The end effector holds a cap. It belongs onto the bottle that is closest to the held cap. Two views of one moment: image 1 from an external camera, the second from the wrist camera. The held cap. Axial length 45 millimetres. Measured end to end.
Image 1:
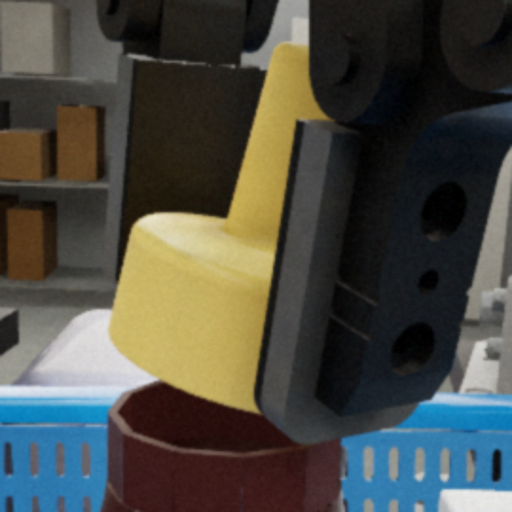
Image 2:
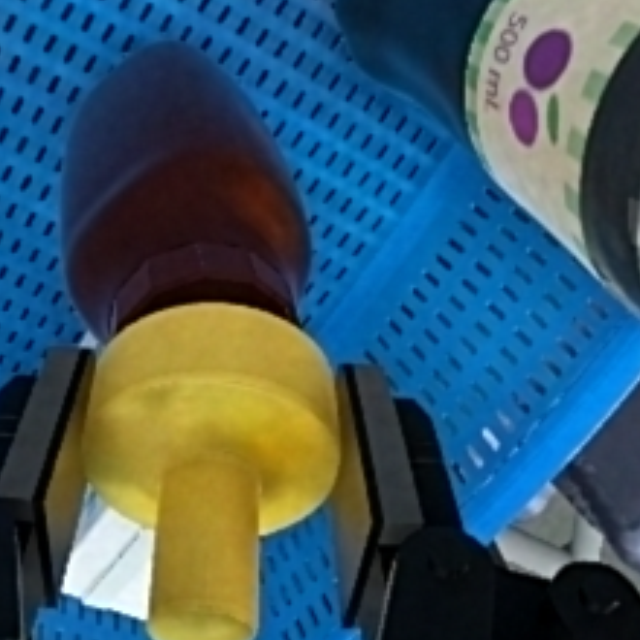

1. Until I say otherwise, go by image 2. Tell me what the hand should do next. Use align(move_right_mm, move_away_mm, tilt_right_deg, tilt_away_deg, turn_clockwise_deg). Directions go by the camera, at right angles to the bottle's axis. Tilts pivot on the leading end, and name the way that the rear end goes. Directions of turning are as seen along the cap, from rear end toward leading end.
align(0.6, -2.5, 10, -8, 0)
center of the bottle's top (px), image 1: (227,410)
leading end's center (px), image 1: (243,360)
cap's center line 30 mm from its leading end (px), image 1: (299,160)
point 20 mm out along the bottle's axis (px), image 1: (231,277)
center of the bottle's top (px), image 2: (209,358)
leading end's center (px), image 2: (213,395)
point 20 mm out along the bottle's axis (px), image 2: (224,430)
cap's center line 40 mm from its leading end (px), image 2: (203,607)
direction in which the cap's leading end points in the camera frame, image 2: [0.09, -0.62, 0.78]
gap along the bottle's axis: 7.4 mm
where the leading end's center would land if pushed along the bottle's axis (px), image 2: (208,370)
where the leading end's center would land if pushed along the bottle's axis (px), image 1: (242,407)
